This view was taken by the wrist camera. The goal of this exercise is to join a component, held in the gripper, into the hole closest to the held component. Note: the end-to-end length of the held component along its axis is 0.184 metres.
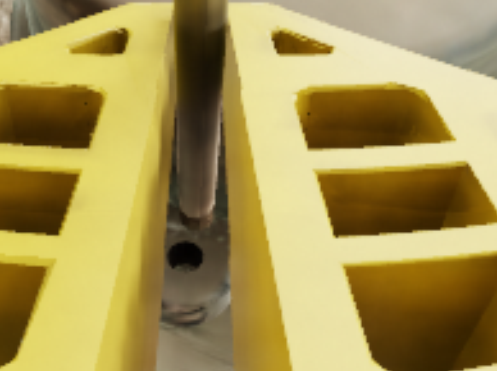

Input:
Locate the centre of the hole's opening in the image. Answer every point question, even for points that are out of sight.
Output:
[185, 256]
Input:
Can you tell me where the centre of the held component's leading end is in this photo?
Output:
[196, 217]
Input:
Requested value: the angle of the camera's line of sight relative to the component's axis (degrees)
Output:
18
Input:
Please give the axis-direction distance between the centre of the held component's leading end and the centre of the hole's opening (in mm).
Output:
8.2
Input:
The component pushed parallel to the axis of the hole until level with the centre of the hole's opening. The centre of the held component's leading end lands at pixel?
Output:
[196, 238]
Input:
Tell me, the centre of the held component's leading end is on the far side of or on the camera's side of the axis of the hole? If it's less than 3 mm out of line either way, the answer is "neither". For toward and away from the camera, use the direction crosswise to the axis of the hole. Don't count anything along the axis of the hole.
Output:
Far side
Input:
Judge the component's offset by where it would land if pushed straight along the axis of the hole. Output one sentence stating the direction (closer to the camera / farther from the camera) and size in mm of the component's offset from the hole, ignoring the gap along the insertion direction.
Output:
The component is 3.6 mm farther from the camera.
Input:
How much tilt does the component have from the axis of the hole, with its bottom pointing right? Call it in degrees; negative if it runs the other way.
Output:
0
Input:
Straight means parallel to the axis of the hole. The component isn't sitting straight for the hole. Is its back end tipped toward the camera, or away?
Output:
Toward
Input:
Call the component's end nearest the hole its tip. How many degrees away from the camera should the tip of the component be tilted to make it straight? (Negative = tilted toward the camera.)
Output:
-8°
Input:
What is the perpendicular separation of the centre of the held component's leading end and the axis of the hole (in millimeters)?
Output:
4.0
